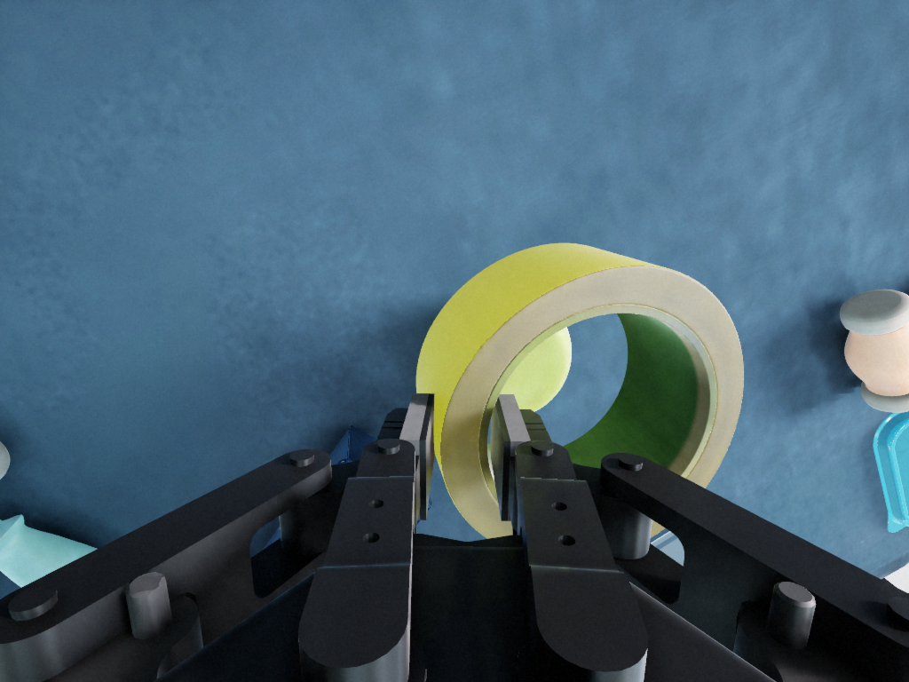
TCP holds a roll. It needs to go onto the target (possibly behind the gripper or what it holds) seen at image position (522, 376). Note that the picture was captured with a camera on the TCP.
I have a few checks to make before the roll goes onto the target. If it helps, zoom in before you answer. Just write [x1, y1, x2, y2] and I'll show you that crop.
[280, 150, 700, 570]
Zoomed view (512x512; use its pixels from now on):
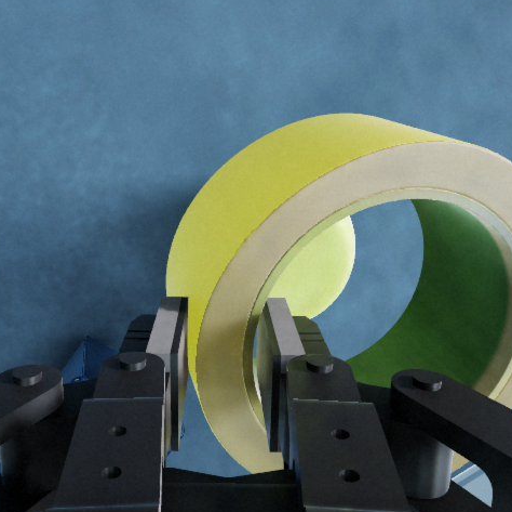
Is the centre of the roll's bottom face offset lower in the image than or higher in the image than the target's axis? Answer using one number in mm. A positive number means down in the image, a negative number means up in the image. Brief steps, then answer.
Leading end at (320, 268), target at (295, 276)
Gap along the axis ≈ 9.5 mm
Pushed straight on, it lands at (311, 258)
Its miss has a component of 16.7 px up in the image
Scale that way ≈ 2.66 px/mm
Offset = 16.7 / 2.66 = 6.3 mm
So: -6.3
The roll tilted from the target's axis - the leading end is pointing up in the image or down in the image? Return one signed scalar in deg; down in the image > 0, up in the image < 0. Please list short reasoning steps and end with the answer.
Leading end at (320, 268)
30 mm back along its center line: (360, 307)
If it were straight, that would be at (356, 307)
The difference has a component of 0.6 px down in the image
At about 3.18 px/mm, that's 0.6 / 3.18 = 0.2 mm
Its tail end leans asin(0.2 / 30) = 0° that way
So: 0
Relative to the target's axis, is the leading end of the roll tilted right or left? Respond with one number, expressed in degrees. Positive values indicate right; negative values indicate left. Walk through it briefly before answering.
Leading end at (320, 268)
30 mm back along its center line: (360, 307)
If it were straight, that would be at (356, 307)
The difference has a component of 4.8 px right
At about 3.3 px/mm, that's 4.8 / 3.3 = 1.5 mm
Its tail end leans asin(1.5 / 30) = 3° that way, so its leading end points left
So: -3
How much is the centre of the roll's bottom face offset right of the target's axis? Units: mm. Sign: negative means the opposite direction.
+5.4
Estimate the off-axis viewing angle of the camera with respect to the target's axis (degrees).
29°
